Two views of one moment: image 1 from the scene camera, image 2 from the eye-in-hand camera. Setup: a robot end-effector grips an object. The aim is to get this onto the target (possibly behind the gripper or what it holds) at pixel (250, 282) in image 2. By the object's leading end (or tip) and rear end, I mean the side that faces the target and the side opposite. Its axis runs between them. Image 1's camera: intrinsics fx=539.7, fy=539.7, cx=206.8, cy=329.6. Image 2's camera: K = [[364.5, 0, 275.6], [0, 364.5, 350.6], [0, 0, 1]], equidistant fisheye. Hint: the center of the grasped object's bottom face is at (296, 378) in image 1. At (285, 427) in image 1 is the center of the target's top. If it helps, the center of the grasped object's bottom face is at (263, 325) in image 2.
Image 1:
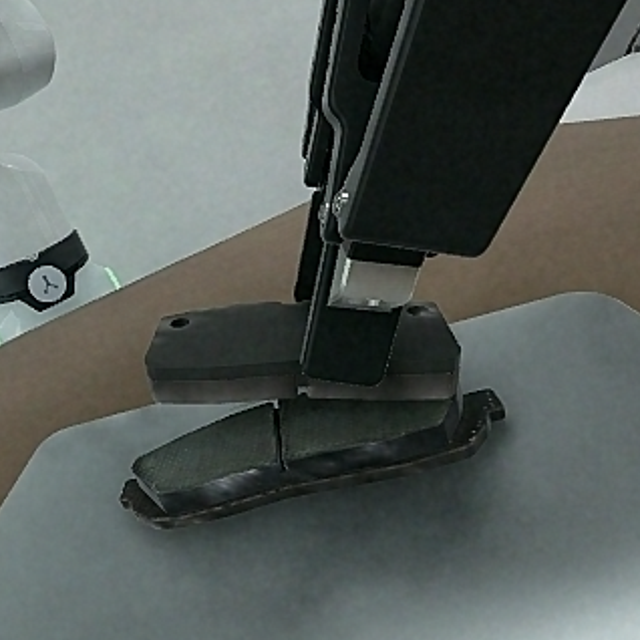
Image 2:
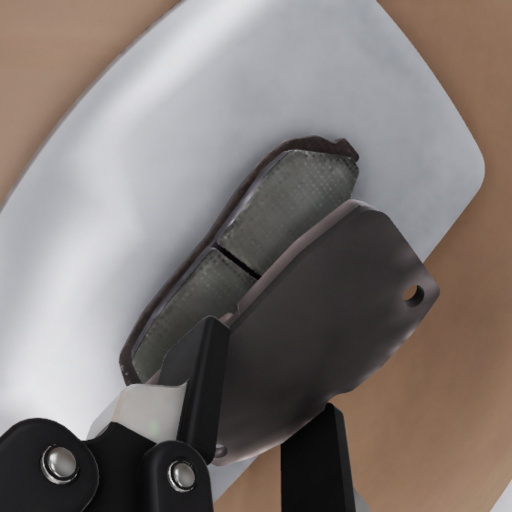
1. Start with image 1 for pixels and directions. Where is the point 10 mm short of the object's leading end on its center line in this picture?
(294, 349)

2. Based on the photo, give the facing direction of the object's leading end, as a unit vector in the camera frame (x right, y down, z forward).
[0.13, 0.88, 0.45]

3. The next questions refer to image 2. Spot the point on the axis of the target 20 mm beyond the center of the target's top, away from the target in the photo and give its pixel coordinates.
(272, 302)

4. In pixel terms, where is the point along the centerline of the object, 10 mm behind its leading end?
(267, 344)

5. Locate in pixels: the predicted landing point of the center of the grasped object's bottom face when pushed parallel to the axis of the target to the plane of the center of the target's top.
(251, 312)

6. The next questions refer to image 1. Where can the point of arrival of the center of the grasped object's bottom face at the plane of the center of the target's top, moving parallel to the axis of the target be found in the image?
(307, 409)

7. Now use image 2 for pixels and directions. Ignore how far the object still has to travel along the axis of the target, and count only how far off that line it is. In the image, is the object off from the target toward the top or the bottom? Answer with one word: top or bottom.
bottom

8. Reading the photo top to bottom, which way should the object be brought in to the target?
Toward the top

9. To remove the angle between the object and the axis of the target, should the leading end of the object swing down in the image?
yes
